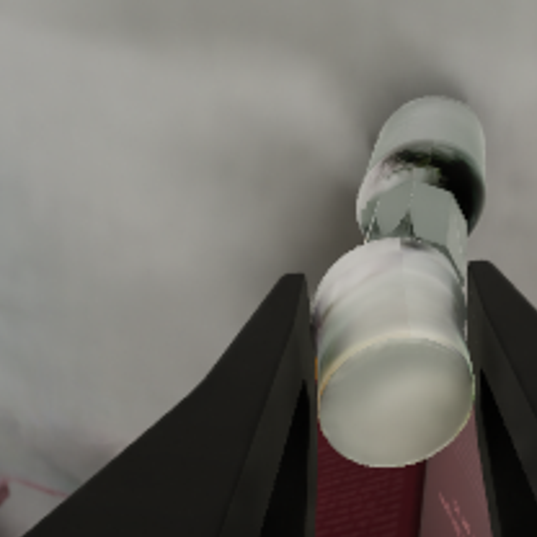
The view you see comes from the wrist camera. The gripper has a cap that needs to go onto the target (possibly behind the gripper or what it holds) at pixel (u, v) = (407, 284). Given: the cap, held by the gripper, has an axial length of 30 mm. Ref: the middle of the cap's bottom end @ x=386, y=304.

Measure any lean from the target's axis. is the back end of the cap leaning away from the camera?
no
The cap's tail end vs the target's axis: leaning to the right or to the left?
right
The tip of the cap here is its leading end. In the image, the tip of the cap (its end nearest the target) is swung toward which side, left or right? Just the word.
left
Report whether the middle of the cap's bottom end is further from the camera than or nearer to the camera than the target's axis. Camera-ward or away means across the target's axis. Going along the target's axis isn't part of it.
nearer
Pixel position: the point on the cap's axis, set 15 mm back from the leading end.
x=390, y=350
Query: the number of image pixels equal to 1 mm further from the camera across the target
5.7
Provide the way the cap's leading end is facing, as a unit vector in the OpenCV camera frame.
[-0.04, -0.22, 0.97]
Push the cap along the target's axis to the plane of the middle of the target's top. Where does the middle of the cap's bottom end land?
x=392, y=274
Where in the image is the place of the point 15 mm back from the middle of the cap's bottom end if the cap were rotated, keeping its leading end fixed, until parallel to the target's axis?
x=374, y=358
